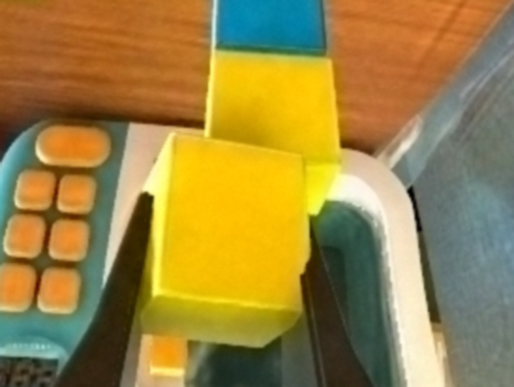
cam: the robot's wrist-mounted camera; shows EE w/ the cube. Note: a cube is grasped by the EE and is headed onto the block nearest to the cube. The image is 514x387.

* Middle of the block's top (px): (267, 188)
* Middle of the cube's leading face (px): (220, 170)
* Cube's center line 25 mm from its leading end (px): (215, 298)
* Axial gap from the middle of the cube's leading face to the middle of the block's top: 3 mm
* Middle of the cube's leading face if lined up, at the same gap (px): (267, 203)
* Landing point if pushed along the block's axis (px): (221, 155)
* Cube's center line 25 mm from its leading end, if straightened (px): (215, 298)
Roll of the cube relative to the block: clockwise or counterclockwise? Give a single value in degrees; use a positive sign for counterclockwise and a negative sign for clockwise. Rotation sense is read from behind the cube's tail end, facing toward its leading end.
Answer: -12
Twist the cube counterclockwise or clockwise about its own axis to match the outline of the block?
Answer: Counterclockwise
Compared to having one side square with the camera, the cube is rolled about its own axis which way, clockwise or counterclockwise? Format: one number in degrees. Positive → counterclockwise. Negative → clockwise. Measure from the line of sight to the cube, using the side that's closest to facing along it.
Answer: -15
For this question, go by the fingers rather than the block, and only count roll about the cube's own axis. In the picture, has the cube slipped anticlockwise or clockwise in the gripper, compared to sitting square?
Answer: clockwise
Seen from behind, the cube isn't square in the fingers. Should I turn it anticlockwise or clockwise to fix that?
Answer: anticlockwise
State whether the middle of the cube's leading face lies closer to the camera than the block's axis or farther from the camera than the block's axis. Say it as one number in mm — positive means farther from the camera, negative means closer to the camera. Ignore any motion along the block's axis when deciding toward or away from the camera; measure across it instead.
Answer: -17
